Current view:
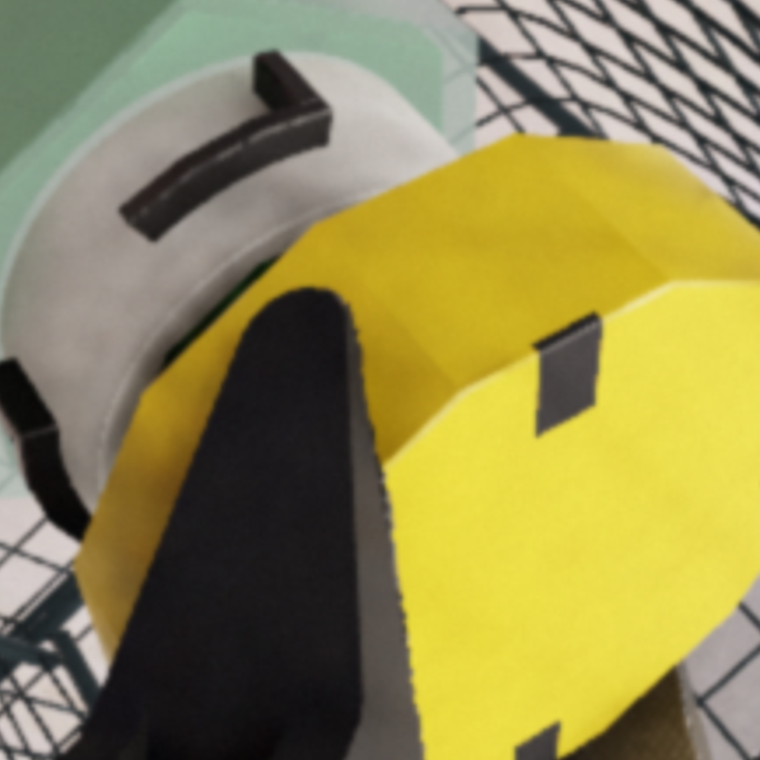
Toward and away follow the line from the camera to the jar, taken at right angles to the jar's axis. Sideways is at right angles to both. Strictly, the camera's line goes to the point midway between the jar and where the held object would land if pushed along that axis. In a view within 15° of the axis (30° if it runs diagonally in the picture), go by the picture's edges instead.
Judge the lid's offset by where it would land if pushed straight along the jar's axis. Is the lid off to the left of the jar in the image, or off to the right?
It's off to the right.
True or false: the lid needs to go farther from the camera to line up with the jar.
True
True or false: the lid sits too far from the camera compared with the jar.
False
